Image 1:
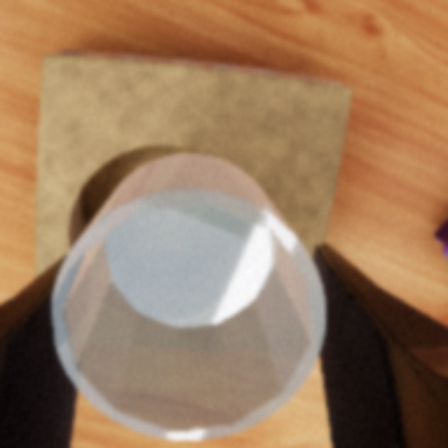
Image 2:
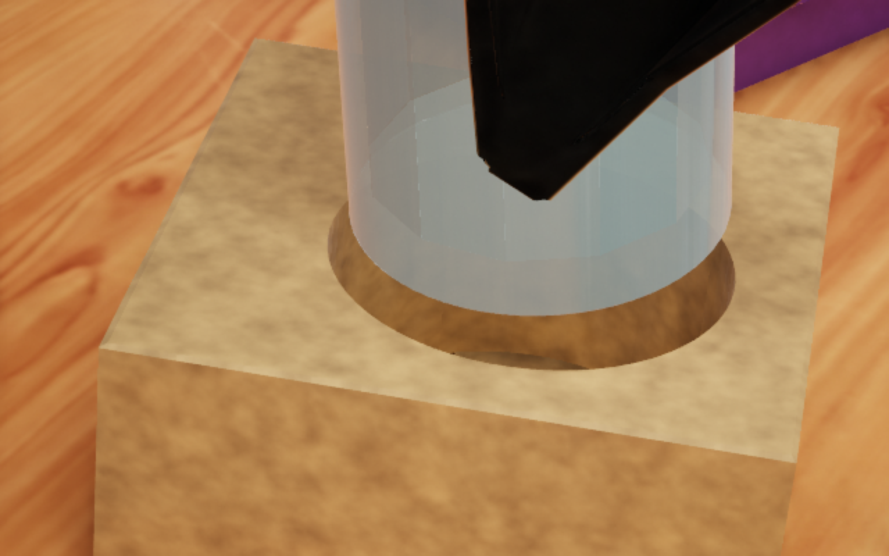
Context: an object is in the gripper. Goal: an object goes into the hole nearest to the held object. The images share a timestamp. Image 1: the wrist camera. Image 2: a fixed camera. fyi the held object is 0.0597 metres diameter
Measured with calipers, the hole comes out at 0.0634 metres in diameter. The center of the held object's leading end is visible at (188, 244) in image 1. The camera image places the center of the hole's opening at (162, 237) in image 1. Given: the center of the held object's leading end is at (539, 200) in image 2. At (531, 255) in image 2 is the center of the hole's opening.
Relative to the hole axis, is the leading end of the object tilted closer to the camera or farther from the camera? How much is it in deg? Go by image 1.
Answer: Farther, 7°
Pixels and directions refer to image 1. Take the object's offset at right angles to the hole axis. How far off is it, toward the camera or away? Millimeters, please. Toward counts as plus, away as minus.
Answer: -1.7 mm
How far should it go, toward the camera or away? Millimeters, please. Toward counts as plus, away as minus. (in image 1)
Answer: +1.7 mm
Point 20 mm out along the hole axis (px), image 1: (165, 262)
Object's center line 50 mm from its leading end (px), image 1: (188, 300)
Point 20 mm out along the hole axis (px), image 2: (544, 143)
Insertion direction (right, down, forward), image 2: [-0.08, 0.85, 0.53]
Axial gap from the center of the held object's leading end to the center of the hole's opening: 5.0 mm
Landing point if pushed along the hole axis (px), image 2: (536, 228)
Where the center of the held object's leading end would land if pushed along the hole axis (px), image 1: (187, 238)
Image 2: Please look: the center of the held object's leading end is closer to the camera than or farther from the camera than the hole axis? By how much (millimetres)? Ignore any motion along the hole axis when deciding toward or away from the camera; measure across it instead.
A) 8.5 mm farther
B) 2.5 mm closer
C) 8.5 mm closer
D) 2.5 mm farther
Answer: A
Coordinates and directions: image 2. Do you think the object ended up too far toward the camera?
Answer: No
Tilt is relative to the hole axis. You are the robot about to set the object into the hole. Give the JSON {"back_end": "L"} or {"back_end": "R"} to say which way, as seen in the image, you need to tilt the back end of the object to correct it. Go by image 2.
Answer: {"back_end": "R"}
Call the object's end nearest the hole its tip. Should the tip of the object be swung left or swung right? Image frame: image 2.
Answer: It should be swung left.
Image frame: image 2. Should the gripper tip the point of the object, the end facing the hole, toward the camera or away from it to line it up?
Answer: Toward the camera
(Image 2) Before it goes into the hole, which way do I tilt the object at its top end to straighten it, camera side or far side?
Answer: Far side
